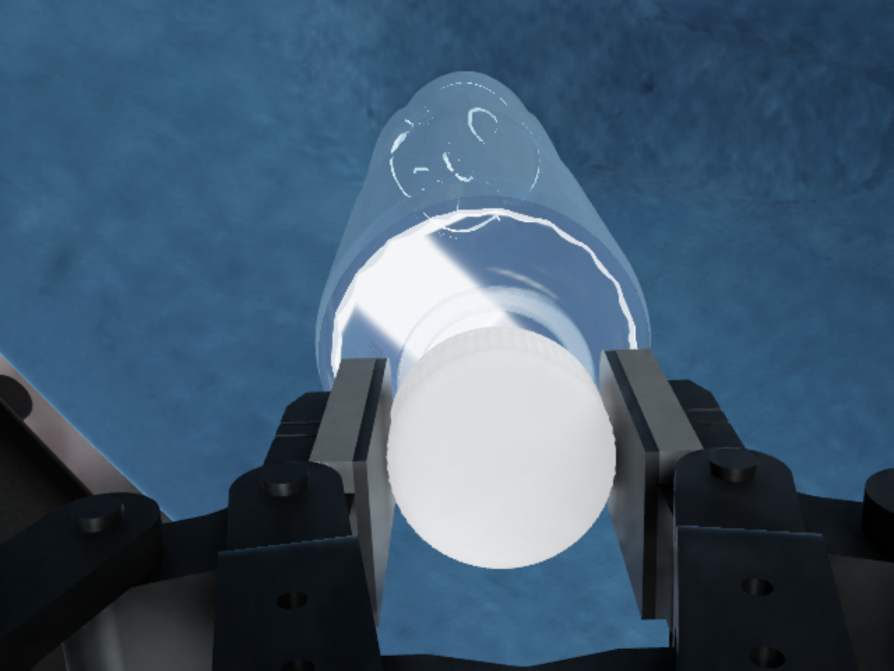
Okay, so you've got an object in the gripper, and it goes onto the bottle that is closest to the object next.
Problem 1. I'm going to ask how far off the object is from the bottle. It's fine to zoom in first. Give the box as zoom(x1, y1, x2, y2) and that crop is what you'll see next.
zoom(360, 200, 830, 670)
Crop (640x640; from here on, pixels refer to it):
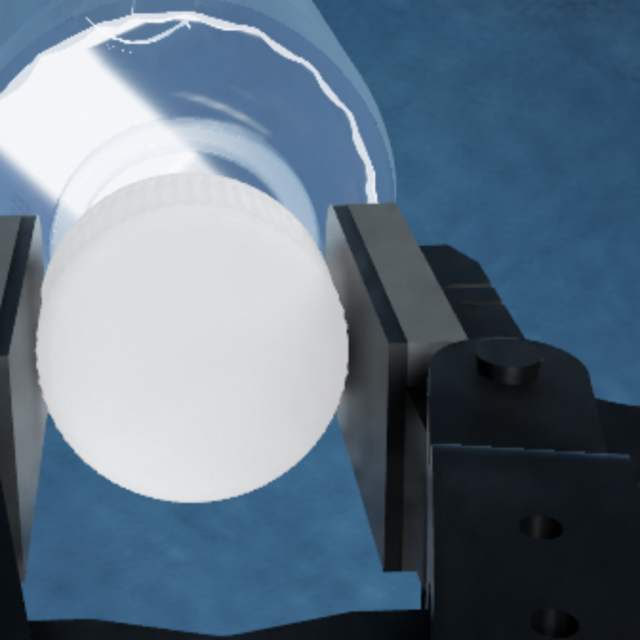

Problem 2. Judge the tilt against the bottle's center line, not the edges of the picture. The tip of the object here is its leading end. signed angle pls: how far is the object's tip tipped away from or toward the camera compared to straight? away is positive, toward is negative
+9.0°

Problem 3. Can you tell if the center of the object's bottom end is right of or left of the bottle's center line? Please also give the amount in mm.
Left, 0.5 mm

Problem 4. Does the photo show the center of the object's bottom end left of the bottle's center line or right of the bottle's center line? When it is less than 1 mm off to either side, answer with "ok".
ok

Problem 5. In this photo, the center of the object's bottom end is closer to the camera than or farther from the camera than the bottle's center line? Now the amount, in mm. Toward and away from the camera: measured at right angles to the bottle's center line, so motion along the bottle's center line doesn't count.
Farther, 2.0 mm

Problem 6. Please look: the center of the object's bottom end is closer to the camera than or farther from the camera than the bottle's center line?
Farther

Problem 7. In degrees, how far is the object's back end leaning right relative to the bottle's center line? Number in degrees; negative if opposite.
1.1
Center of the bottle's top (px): (184, 255)
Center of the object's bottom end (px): (186, 317)
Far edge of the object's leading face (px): (200, 457)
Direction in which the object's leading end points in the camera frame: [0.00, -0.18, 0.98]
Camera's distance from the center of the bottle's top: 17.0 cm
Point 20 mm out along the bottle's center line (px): (192, 328)

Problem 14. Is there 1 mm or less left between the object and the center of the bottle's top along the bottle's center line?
No
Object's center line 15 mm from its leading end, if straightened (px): (192, 381)
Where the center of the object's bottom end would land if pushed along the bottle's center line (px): (182, 272)
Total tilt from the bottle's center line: 9.1°
